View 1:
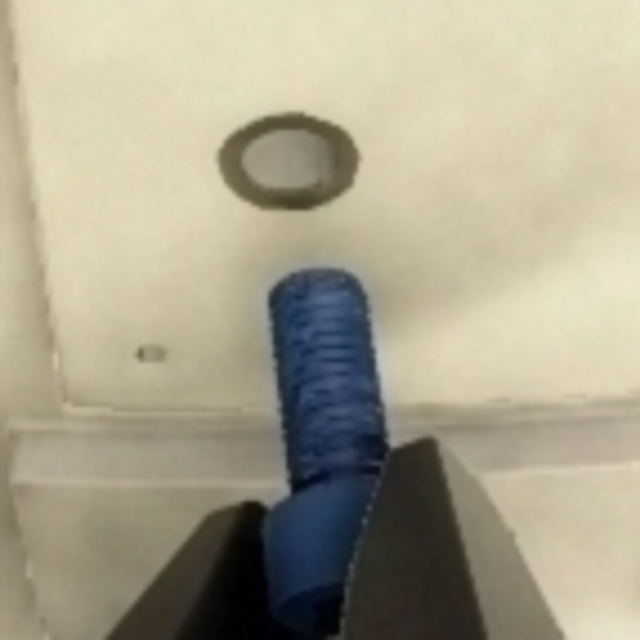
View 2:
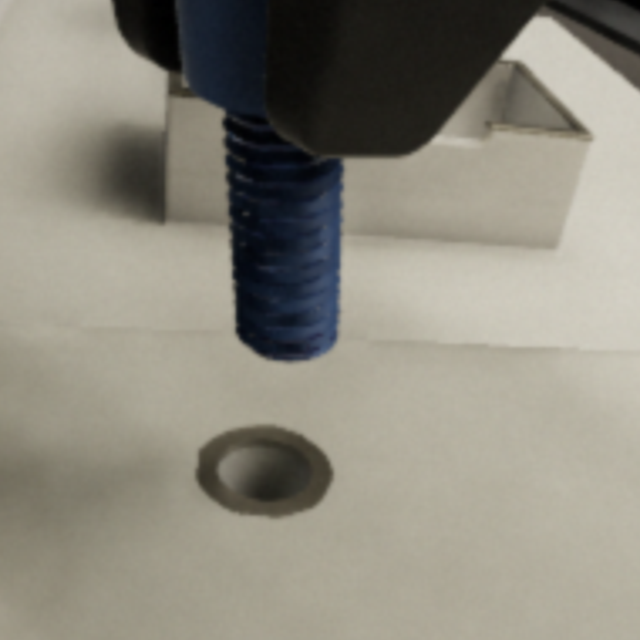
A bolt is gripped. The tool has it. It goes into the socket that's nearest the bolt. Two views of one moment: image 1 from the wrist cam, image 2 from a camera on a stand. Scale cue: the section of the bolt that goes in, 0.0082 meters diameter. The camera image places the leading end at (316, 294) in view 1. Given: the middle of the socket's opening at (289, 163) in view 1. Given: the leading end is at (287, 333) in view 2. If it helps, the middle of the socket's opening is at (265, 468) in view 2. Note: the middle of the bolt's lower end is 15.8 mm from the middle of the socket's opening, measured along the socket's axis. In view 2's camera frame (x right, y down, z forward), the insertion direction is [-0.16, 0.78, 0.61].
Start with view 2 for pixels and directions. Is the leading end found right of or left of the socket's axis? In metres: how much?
Right, 0.0005 m
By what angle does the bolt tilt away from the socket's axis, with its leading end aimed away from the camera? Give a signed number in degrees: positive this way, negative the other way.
5
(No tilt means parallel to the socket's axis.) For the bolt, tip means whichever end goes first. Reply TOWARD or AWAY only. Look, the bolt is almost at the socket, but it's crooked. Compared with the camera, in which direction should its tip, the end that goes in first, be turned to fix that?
TOWARD
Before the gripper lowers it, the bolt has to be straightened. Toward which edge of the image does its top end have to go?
Right
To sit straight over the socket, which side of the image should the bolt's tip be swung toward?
Left
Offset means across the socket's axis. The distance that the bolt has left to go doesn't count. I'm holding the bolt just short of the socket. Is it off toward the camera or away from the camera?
It's off toward the camera.
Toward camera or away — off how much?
1.6 mm toward the camera.
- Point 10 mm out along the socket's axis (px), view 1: (294, 245)
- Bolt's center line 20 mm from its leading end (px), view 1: (345, 510)
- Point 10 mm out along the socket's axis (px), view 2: (275, 380)
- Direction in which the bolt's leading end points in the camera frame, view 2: [-0.05, 0.73, 0.68]
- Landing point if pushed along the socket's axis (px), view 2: (269, 480)
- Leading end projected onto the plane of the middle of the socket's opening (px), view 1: (307, 161)
